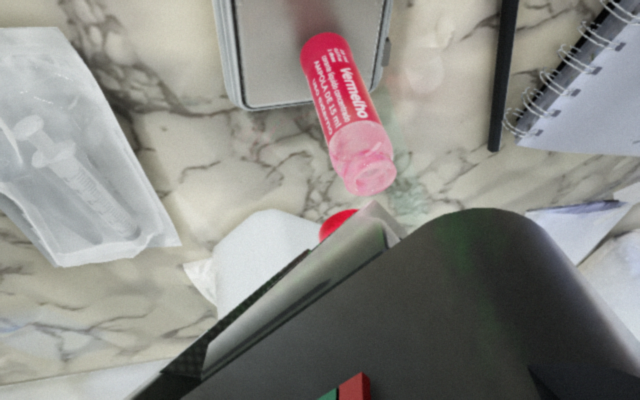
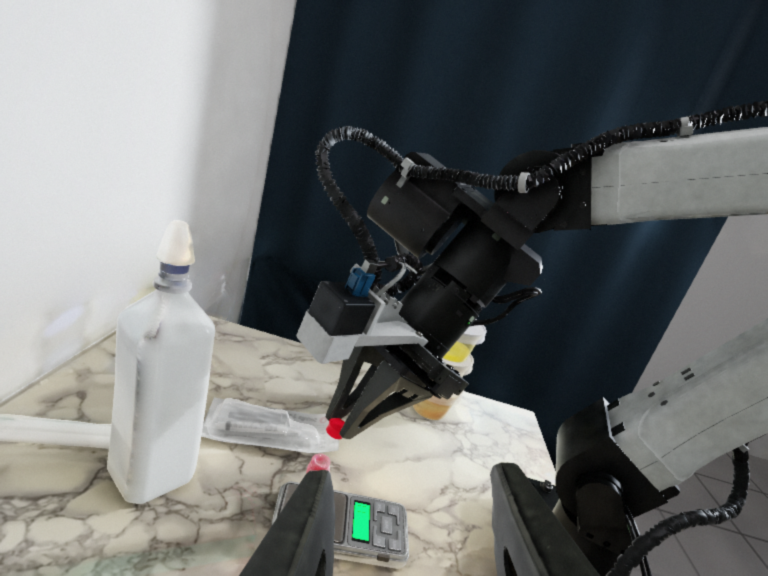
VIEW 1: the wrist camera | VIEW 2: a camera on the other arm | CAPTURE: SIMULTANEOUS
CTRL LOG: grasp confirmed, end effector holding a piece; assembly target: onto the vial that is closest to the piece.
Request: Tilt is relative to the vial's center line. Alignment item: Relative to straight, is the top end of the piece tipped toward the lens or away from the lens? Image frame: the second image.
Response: The top end is tipped 6° away from the lens.
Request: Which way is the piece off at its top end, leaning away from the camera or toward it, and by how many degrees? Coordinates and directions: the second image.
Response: Away from the camera, 6°
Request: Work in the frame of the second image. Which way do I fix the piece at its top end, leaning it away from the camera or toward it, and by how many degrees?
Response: Toward the camera, 6°
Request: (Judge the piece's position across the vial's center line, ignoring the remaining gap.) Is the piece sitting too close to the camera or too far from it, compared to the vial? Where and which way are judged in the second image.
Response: Too far
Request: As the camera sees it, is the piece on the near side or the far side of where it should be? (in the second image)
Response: the far side
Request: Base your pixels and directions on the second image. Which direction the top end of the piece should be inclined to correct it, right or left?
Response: It should be inclined to the left.
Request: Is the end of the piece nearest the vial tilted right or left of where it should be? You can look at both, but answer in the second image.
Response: left
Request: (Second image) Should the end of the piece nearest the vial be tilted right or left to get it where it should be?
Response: right
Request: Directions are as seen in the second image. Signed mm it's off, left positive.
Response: -4.3 mm
